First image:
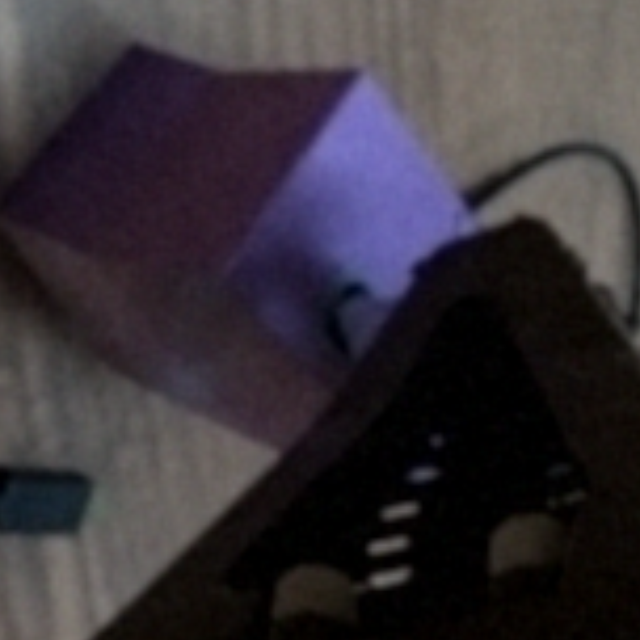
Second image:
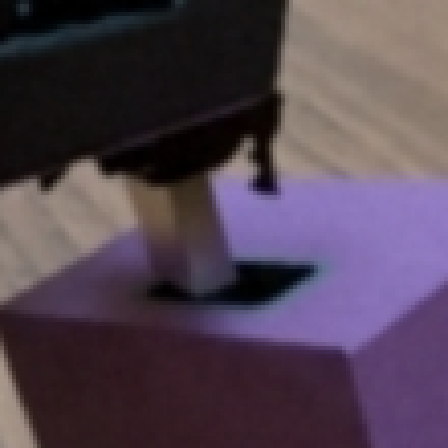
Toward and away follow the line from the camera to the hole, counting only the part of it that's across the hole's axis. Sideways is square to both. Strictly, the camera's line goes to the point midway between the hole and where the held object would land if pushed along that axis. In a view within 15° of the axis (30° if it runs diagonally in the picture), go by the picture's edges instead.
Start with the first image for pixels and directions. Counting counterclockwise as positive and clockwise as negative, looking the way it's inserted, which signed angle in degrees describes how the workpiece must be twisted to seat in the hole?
22°
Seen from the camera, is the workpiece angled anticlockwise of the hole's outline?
No
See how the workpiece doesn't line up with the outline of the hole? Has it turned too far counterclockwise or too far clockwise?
clockwise
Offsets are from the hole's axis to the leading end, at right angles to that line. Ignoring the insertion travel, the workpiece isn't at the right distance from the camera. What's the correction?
Move it farther from the camera.
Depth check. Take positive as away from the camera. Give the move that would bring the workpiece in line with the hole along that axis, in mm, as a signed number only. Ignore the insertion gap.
+3.2
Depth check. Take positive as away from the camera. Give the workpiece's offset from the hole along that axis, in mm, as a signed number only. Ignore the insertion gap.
-3.2
